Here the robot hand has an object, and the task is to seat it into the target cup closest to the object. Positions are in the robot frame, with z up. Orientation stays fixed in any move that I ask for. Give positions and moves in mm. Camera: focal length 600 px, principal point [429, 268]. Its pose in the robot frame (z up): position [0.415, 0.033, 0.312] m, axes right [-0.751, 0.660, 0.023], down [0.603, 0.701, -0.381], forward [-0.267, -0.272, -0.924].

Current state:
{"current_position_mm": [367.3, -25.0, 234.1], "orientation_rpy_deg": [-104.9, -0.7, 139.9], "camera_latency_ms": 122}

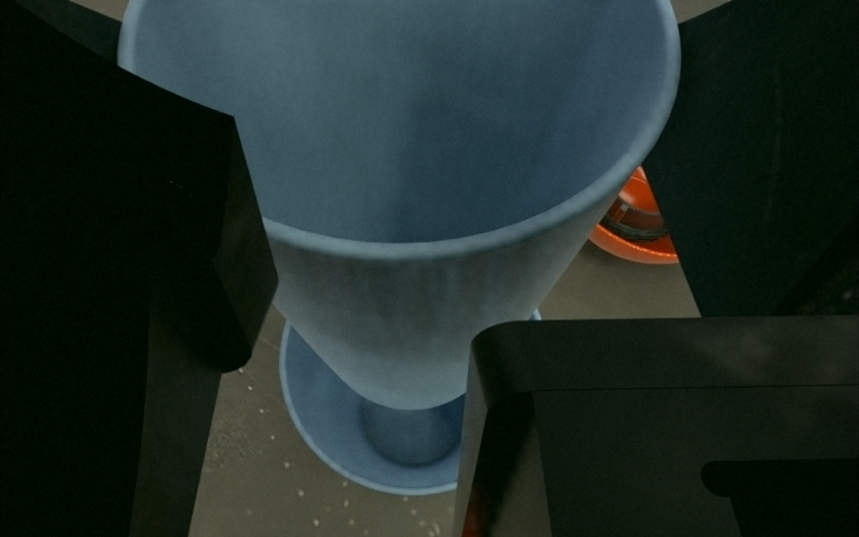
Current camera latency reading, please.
122 ms
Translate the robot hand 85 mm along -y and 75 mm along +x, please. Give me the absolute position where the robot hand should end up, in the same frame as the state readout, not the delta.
[442.3, -110.0, 234.1]
